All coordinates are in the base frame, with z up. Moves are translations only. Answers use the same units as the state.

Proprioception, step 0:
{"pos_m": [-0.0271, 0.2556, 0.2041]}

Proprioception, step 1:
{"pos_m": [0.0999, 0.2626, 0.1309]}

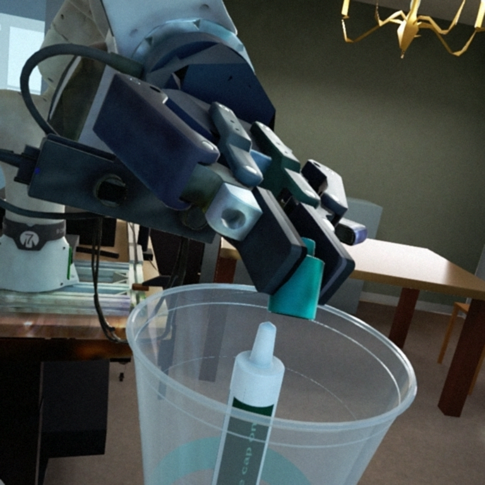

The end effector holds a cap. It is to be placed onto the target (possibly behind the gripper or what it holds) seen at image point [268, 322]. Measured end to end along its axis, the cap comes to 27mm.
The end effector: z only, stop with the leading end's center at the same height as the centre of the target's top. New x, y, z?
[0.0999, 0.2626, 0.1266]

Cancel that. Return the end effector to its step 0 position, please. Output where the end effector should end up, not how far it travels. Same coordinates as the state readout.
[-0.0271, 0.2556, 0.2041]

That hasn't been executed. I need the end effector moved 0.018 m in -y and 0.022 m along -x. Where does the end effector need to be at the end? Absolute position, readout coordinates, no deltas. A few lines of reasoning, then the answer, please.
Now at [0.0999, 0.2626, 0.1309]
Move by [-0.0220, -0.0180, 0.0000]
x: 0.0999 - 0.0220 = 0.0779
y: 0.2626 - 0.0180 = 0.2446
z: 0.1309 + 0.0000 = 0.1309
So: [0.0779, 0.2446, 0.1309]
